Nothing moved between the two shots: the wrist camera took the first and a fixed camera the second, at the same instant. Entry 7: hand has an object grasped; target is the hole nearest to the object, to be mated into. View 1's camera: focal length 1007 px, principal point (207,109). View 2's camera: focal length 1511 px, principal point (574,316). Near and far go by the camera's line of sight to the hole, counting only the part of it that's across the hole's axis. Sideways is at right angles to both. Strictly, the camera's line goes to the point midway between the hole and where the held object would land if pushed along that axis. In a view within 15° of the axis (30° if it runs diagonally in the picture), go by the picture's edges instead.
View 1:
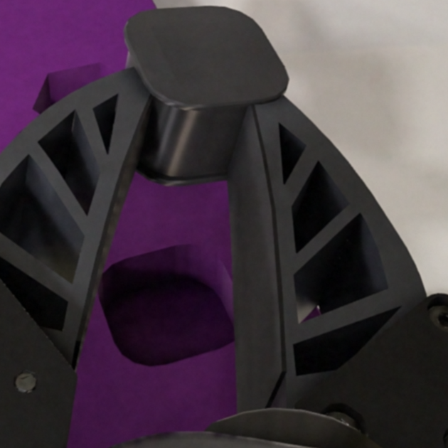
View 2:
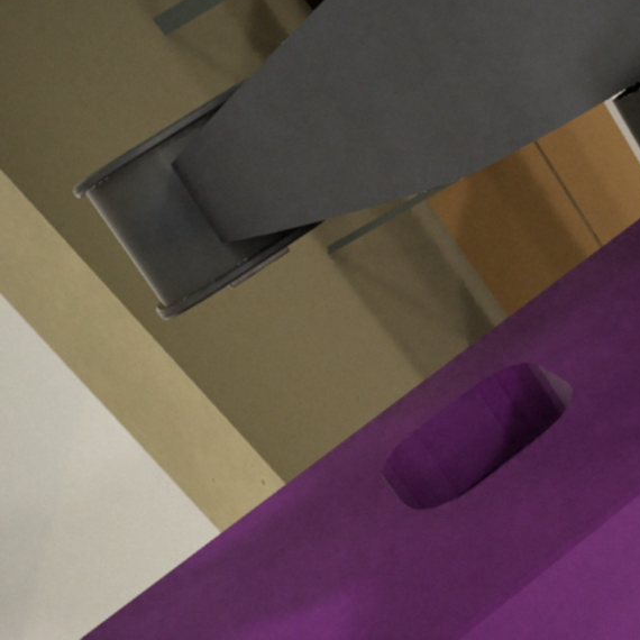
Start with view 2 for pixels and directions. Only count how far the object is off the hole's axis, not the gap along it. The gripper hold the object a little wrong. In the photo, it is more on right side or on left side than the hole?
Left side
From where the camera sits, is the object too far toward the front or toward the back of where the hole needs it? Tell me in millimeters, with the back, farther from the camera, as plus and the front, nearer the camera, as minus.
+5.2 mm
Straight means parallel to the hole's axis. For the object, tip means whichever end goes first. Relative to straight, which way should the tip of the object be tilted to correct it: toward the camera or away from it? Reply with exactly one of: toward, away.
away
